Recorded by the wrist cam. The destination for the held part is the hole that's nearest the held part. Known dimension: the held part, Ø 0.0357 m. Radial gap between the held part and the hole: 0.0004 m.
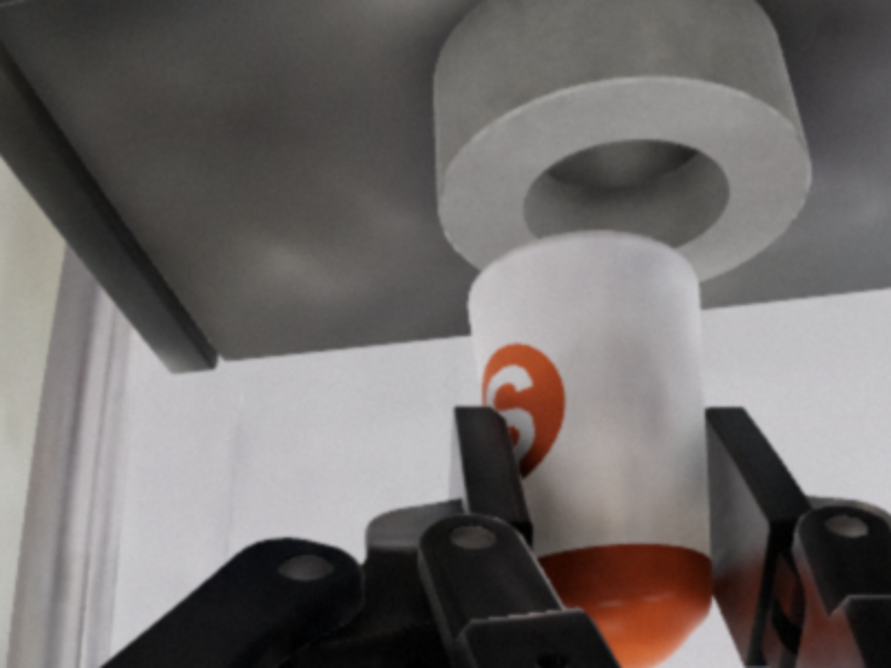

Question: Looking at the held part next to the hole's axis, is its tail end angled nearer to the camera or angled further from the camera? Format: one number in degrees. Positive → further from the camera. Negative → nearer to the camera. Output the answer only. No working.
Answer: 1.1

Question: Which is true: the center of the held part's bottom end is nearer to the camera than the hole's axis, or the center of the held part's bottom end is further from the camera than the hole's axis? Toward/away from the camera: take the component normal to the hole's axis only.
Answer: Nearer

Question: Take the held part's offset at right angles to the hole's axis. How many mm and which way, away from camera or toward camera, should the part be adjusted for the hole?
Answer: 13 mm away from the camera.

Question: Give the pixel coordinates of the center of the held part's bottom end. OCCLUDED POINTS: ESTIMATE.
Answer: [582, 288]

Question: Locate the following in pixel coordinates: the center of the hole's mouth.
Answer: [626, 204]

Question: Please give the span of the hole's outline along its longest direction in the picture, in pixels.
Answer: 208

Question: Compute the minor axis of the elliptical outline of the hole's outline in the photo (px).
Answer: 119

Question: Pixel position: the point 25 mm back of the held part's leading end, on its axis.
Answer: [596, 437]

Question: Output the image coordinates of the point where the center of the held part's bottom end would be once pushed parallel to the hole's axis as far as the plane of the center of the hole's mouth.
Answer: [569, 166]
